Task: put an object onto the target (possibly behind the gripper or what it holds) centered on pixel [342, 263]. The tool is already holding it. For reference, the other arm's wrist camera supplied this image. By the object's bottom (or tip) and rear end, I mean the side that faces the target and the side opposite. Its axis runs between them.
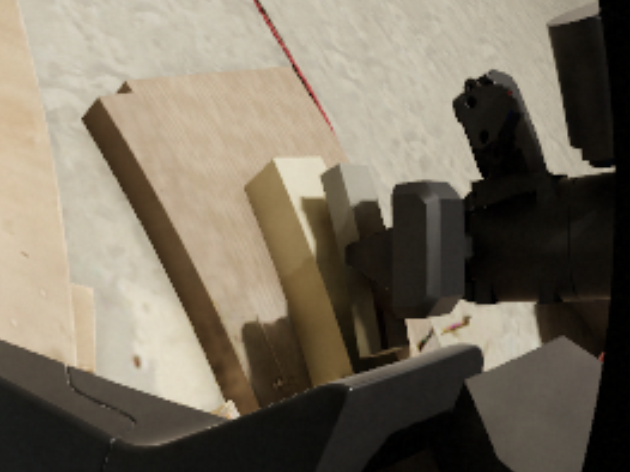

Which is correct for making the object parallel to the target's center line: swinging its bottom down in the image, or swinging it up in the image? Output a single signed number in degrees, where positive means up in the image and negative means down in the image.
-10
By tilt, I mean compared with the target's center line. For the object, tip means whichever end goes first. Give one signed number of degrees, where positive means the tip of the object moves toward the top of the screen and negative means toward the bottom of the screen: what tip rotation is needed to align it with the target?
-10
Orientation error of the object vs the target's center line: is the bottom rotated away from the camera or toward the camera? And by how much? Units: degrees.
toward, 2°
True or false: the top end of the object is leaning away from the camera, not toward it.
True
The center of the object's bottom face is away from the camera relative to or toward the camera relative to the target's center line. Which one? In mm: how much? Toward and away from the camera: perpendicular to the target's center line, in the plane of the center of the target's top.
Unclear from this view: somewhere between 17 mm toward and 4 mm toward. A closer look or another angle would help.
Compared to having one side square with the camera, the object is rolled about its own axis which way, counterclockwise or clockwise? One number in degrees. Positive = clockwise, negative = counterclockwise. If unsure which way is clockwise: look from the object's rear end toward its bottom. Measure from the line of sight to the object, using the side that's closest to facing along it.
9
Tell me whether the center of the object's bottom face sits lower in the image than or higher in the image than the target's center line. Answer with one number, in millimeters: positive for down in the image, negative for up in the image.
6
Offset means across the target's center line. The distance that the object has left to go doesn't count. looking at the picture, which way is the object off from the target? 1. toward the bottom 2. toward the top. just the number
1
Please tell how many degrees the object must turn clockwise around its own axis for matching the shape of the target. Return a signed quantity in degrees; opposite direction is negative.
-1
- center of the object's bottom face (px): [356, 264]
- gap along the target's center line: 14 mm
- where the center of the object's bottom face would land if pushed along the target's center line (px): [342, 275]
